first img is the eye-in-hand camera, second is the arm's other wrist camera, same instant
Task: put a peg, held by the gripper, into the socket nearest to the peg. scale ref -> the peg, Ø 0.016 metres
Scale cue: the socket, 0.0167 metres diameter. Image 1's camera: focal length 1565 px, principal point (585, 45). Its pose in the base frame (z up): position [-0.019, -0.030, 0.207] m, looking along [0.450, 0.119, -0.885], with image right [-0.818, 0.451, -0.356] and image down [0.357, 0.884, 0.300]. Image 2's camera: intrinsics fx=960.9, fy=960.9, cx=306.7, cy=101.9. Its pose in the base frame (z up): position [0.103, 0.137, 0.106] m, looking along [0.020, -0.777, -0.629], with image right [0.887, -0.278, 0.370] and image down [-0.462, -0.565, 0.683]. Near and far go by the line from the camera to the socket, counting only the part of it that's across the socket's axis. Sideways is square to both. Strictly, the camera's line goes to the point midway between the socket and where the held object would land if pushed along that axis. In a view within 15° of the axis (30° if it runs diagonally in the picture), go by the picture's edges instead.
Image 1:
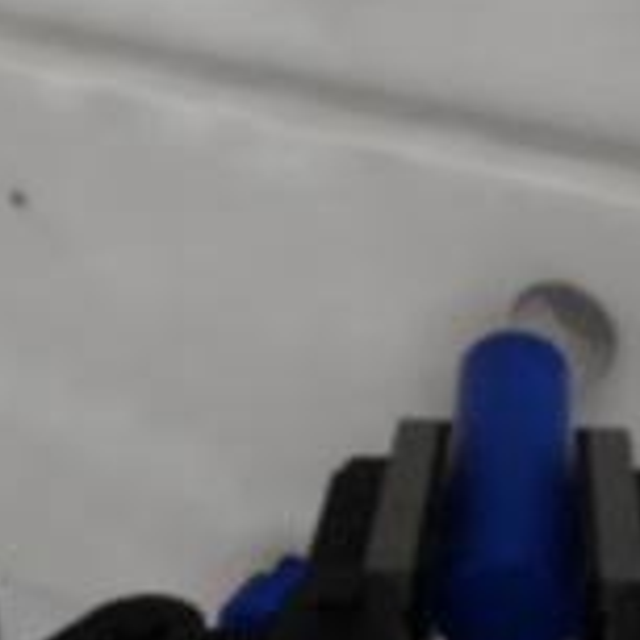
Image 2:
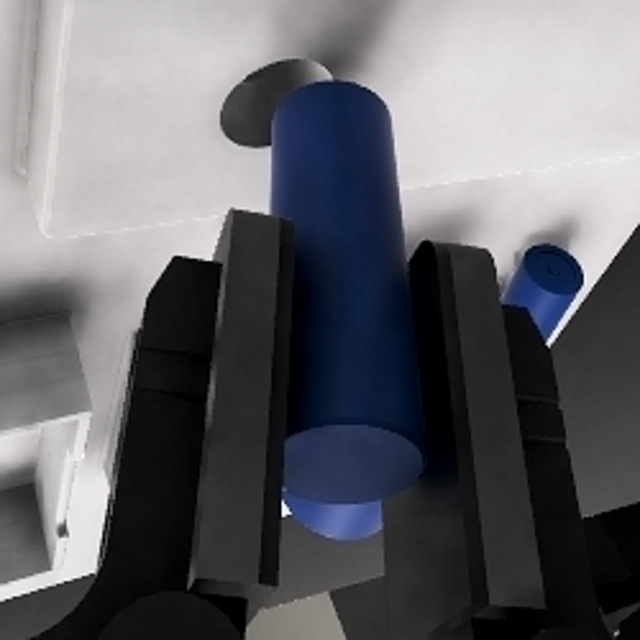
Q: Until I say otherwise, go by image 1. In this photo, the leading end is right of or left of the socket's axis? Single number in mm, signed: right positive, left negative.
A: -1.6
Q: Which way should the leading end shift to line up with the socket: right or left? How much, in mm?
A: right, 1.6 mm
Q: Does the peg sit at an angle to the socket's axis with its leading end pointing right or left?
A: left
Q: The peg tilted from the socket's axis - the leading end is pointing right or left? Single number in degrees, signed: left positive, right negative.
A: 19.7
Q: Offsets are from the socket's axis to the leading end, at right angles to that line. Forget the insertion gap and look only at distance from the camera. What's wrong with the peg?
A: Too far from the camera.
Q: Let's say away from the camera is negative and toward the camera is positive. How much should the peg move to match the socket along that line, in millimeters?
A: +5.2 mm
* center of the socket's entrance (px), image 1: (561, 335)
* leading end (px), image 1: (513, 377)
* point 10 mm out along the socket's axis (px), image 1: (535, 368)
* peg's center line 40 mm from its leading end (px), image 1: (507, 564)
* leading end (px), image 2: (332, 123)
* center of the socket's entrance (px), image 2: (278, 105)
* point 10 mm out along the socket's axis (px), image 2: (304, 156)
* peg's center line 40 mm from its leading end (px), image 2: (341, 384)
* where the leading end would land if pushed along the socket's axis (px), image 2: (309, 84)
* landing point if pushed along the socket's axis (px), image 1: (535, 350)
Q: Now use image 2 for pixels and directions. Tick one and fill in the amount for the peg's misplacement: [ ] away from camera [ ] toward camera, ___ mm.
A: Toward camera, 0.9 mm
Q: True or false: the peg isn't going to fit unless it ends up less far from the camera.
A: False
